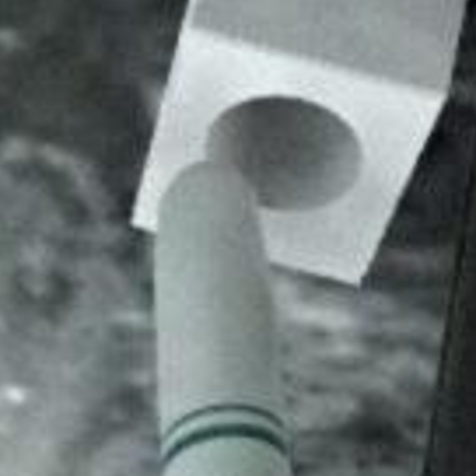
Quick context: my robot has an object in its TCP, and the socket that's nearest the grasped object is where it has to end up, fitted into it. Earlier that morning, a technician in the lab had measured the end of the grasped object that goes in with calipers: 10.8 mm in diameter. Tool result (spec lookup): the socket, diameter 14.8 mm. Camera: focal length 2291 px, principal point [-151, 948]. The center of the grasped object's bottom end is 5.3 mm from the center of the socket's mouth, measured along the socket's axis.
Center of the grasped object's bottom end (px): [205, 180]
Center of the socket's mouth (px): [283, 155]
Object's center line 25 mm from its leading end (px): [221, 398]
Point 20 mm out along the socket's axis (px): [242, 325]
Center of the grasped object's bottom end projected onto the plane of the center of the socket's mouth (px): [216, 136]
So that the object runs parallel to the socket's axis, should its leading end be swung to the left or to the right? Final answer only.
Right
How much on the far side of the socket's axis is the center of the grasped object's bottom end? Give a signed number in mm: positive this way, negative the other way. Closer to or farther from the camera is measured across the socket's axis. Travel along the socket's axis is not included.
-0.6
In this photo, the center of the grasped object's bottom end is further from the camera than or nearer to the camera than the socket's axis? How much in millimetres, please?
Nearer, 0.6 mm
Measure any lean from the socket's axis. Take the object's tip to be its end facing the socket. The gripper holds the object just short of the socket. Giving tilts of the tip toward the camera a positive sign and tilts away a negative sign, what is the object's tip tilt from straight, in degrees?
-3°
